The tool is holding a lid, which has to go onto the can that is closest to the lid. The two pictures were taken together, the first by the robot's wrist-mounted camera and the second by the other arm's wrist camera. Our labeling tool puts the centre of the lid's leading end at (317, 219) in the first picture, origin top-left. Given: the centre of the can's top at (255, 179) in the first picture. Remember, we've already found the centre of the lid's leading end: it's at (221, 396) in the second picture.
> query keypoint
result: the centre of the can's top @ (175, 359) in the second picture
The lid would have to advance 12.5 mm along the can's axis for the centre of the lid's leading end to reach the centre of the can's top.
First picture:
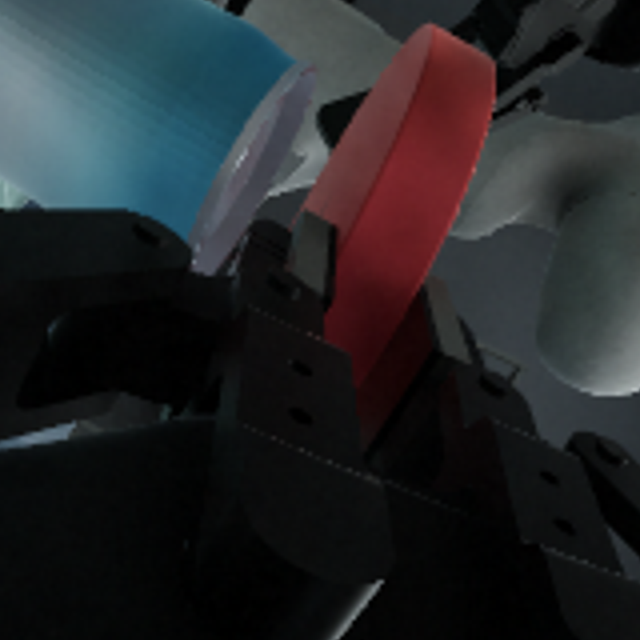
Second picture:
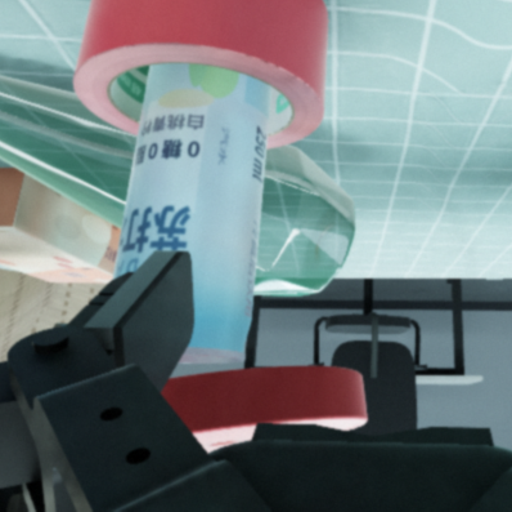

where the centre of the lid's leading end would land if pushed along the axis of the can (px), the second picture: (225, 357)
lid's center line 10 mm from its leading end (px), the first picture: (358, 241)
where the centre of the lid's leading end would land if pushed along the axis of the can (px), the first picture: (266, 191)
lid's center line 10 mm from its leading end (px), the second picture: (222, 428)
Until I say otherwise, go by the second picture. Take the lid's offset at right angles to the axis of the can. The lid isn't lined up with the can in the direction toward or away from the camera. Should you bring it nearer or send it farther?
Farther
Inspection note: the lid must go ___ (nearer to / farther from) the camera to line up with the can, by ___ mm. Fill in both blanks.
Farther from, 15.0 mm
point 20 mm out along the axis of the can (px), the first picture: (347, 230)
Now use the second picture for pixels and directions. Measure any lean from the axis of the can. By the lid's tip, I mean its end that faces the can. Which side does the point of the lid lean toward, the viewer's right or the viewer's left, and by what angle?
The viewer's left, 7°
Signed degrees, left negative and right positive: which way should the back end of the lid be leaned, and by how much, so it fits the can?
-7°
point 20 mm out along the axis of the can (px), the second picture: (168, 419)
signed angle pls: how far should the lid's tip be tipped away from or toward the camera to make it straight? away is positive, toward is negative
-7°
